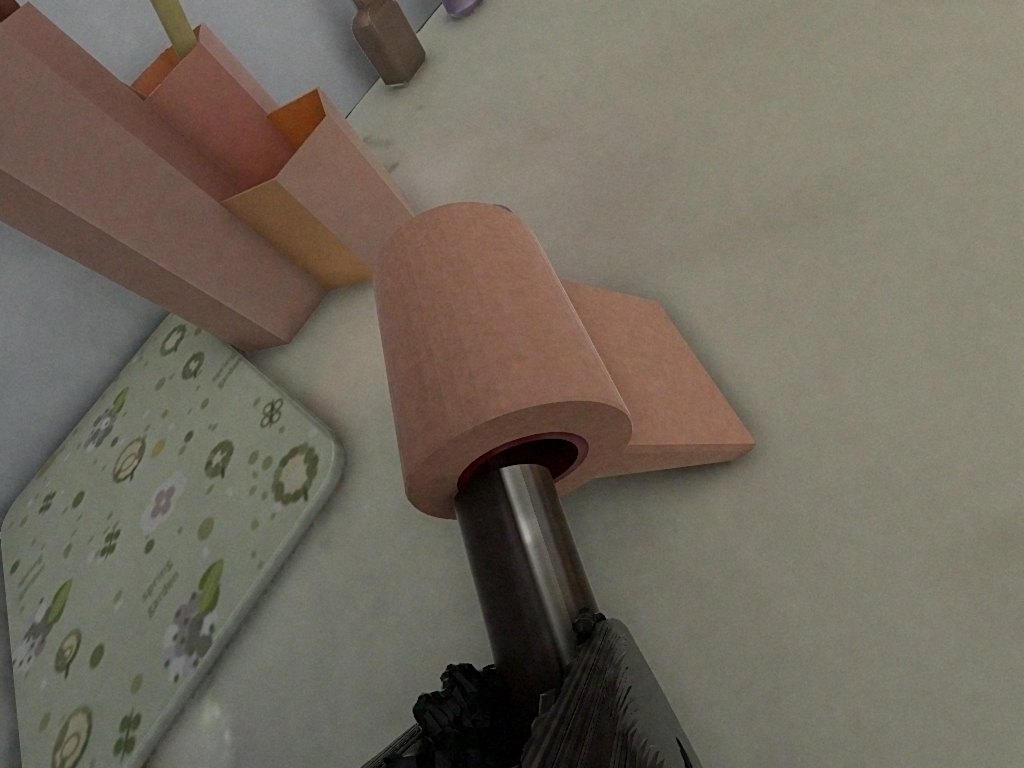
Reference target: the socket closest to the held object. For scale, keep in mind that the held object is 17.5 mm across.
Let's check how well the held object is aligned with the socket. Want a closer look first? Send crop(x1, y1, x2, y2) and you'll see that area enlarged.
crop(340, 380, 670, 710)
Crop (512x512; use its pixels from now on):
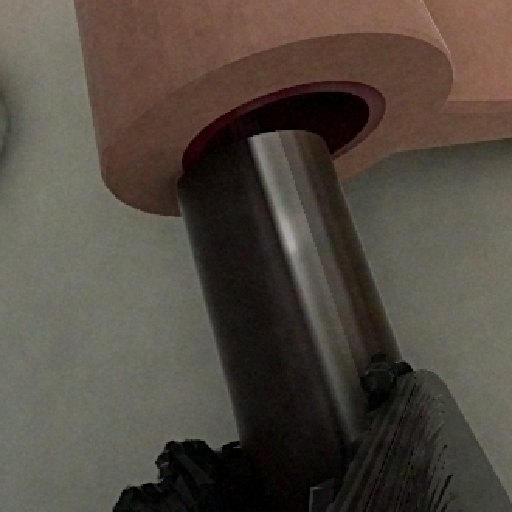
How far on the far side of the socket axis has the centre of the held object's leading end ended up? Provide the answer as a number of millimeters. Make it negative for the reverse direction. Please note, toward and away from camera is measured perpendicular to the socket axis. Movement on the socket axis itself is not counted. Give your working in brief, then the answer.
Leading end at (252, 171), socket at (286, 139)
Gap along the axis ≈ 0.3 mm
Pushed straight in, it lands at (252, 168)
Its miss has a component of 17.4 px away from the camera
Scale that way ≈ 3.61 px/mm
Offset = 17.4 / 3.61 = 4.8 mm
So: +4.8
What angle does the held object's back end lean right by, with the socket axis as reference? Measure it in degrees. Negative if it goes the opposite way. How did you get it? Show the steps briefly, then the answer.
Leading end at (252, 171)
20 mm back along its center line: (311, 362)
If it were straight, that would be at (309, 363)
The difference has a component of 2.7 px right
At about 10.6 px/mm, that's 2.7 / 10.6 = 0.3 mm
Its back end leans asin(0.3 / 20) = 1° that way, so its leading end points left
So: +1
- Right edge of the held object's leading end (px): (327, 145)
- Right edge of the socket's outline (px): (370, 112)
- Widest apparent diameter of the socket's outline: 178 px
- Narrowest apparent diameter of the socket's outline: 72 px
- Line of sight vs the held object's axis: 68°
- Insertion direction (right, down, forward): [-0.28, -0.78, 0.56]
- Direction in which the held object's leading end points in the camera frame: [-0.29, -0.77, 0.57]
